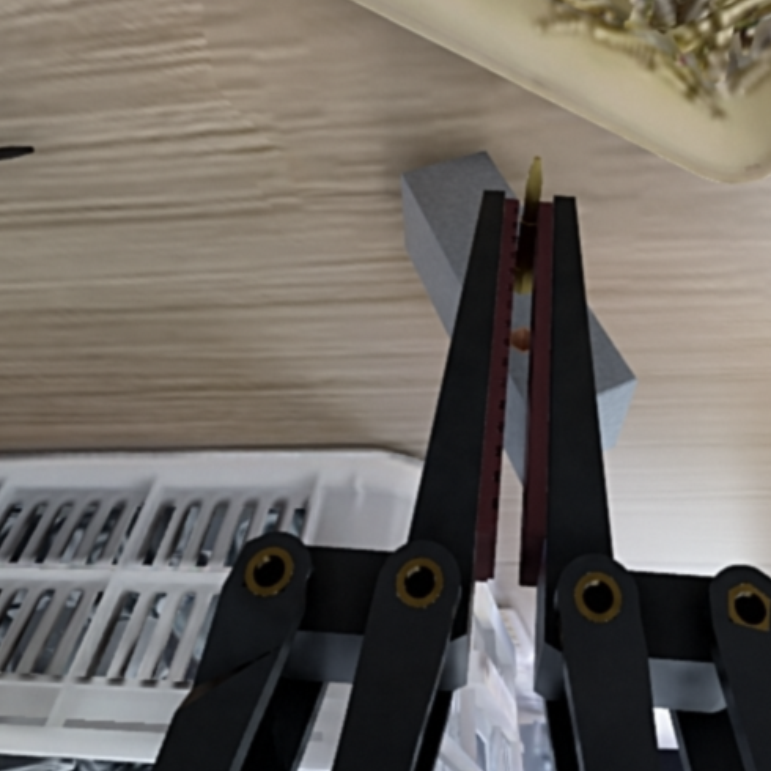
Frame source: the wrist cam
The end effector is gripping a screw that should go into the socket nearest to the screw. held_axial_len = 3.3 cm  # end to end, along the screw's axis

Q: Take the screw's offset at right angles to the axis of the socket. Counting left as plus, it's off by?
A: 2 mm
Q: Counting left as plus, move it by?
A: -2 mm
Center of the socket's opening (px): [523, 339]
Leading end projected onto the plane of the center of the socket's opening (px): [512, 362]
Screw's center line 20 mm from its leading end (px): [530, 211]
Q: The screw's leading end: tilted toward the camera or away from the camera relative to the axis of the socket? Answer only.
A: Toward
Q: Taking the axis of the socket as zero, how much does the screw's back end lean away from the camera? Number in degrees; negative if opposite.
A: 16.0
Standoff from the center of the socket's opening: 32 mm
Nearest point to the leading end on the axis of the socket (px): [533, 263]
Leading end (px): [521, 286]
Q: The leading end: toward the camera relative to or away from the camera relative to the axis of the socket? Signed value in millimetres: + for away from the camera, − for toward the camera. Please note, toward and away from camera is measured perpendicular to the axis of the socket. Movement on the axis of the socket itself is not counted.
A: -7
